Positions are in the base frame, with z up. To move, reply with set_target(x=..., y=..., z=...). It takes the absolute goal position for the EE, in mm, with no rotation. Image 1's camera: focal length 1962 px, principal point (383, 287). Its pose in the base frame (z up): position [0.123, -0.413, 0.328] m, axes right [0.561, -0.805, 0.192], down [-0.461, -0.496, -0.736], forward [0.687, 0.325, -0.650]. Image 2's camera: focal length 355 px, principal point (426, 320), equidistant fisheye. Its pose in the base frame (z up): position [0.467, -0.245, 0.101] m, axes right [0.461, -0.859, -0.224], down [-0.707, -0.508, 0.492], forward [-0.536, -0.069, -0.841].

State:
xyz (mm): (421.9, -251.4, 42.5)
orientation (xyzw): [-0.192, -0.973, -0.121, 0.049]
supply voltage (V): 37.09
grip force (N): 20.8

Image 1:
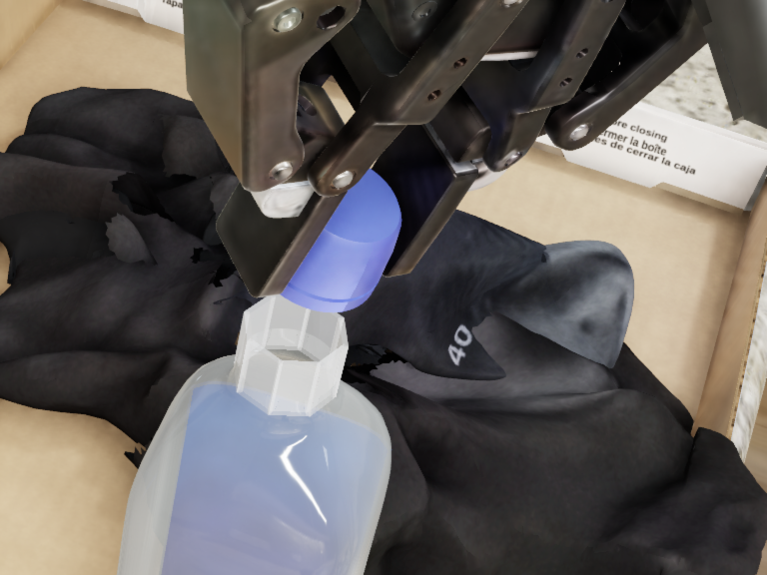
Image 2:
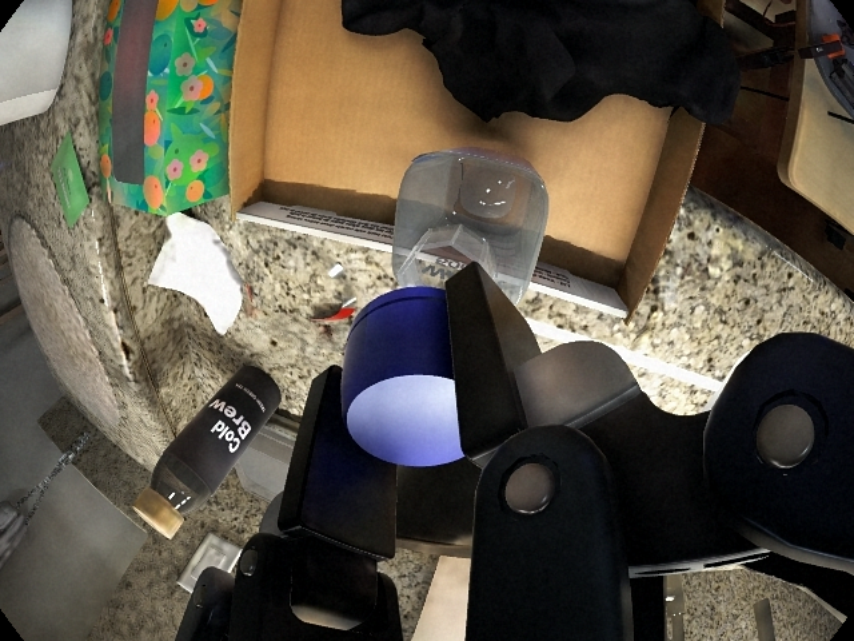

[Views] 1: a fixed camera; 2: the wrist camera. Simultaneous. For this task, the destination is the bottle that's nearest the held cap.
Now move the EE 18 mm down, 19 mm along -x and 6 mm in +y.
set_target(x=402.9, y=-245.4, z=24.5)
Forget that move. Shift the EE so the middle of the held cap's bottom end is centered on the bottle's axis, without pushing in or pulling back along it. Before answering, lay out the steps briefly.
Now at (421.9, -251.4, 42.5)
Move by (3.3, 1.5, 0.0)
x: 421.9 + 3.3 = 425.2
y: -251.4 + 1.5 = -249.9
z: 42.5 + 0.0 = 42.5
Answer: set_target(x=425.2, y=-249.9, z=42.5)
